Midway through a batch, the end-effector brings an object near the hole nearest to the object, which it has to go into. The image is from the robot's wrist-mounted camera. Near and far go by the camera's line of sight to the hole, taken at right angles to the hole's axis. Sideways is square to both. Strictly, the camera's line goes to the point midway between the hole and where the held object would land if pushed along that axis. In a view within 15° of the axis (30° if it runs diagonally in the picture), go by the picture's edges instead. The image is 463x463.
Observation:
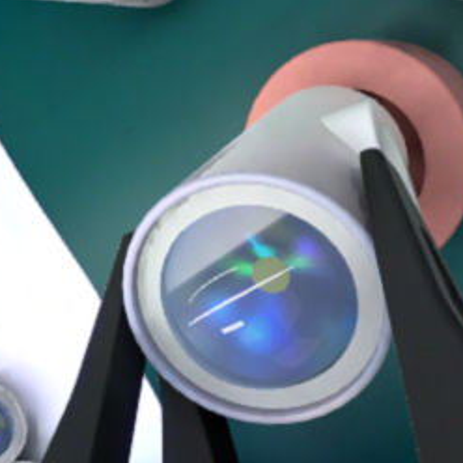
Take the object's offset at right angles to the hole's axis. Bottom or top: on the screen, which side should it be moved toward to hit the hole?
bottom
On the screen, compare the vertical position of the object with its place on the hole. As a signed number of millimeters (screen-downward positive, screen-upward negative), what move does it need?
+3.9 mm
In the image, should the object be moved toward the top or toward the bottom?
Bottom
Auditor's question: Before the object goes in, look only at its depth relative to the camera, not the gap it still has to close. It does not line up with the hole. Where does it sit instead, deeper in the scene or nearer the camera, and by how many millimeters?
Deeper in the scene, 1.7 mm
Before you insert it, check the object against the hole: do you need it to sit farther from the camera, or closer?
Closer
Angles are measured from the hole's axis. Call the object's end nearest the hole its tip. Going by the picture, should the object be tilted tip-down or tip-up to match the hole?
tip-down
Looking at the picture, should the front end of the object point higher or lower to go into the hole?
lower
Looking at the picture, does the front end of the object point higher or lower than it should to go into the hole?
higher
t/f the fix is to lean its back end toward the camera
false
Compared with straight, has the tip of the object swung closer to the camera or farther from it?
farther
